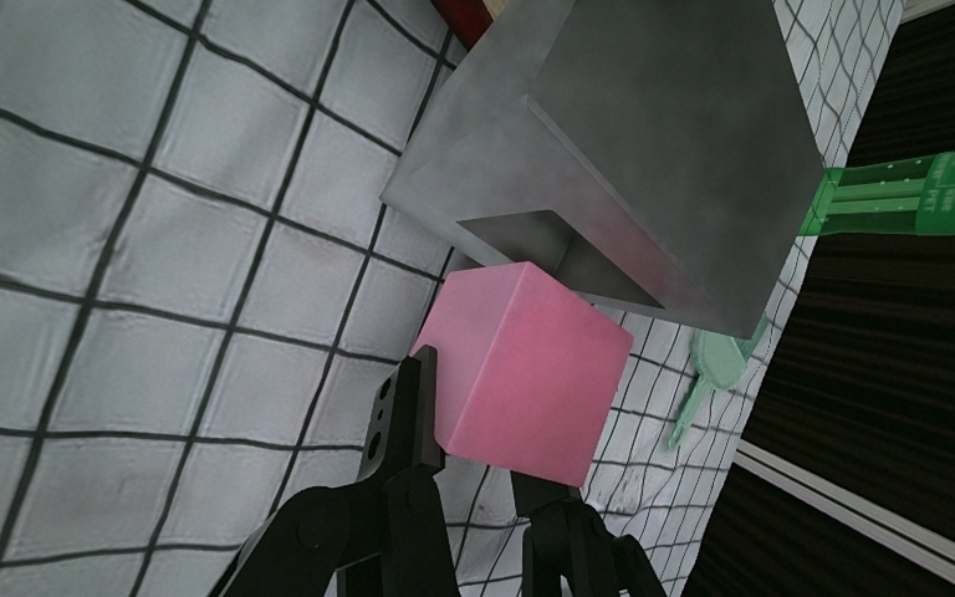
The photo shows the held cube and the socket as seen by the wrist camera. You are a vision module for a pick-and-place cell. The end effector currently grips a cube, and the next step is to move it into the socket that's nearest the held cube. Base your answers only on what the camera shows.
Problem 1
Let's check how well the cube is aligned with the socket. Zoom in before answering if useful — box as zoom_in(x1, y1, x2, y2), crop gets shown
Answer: zoom_in(370, 20, 790, 440)
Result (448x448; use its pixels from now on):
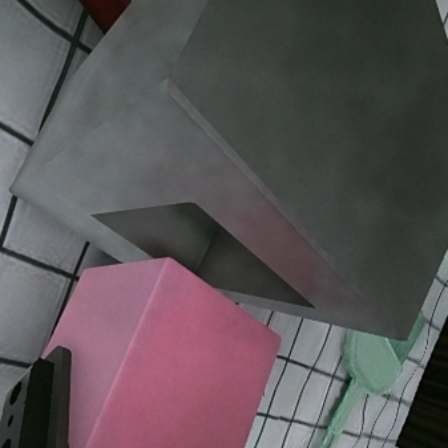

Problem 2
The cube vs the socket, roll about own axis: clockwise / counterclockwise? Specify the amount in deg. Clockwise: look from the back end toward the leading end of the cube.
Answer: counterclockwise, 2°

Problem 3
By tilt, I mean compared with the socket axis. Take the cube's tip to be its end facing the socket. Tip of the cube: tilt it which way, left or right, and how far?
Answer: 4° to the right

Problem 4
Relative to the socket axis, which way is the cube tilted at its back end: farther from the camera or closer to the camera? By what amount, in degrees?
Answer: closer, 8°

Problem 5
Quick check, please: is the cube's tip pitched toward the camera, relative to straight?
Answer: No

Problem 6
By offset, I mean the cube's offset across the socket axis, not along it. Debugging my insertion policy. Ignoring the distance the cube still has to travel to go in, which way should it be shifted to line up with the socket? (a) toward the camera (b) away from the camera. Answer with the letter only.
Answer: a

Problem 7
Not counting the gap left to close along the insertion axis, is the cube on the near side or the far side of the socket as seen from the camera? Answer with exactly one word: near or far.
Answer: far

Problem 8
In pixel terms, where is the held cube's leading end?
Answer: [174, 298]

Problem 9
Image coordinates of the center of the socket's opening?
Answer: [191, 257]

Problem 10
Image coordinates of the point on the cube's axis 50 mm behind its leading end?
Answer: [116, 442]

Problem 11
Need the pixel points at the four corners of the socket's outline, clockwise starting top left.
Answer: [89, 214], [194, 201], [317, 309], [190, 282]

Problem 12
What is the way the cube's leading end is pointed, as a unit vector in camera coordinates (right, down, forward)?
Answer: [0.40, -0.89, 0.20]

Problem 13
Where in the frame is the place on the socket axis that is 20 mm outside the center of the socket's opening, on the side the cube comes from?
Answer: [162, 314]

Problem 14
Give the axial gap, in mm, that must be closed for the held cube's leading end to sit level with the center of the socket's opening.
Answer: 12.3 mm

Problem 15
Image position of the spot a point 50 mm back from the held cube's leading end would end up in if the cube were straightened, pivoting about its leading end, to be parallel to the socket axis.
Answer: [108, 432]

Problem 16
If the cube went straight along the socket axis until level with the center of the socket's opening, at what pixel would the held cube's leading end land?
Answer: [190, 266]

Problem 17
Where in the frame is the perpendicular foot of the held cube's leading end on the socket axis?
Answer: [174, 292]
